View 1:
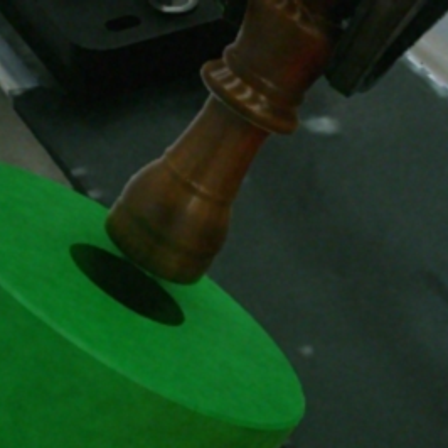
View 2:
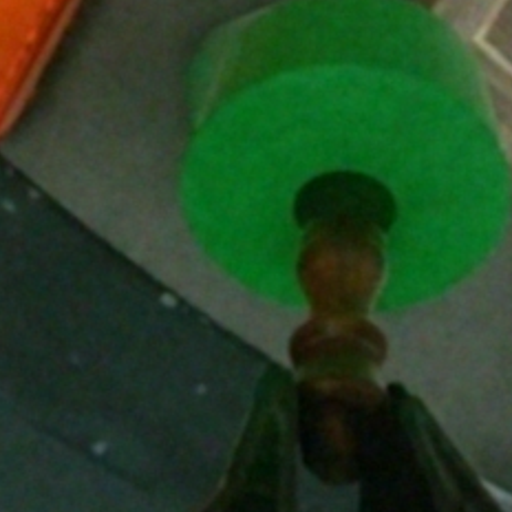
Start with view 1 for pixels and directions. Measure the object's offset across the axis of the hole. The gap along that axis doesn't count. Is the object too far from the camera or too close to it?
Too far from the camera, by 5 mm.

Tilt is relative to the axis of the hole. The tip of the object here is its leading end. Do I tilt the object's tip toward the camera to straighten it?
Yes.
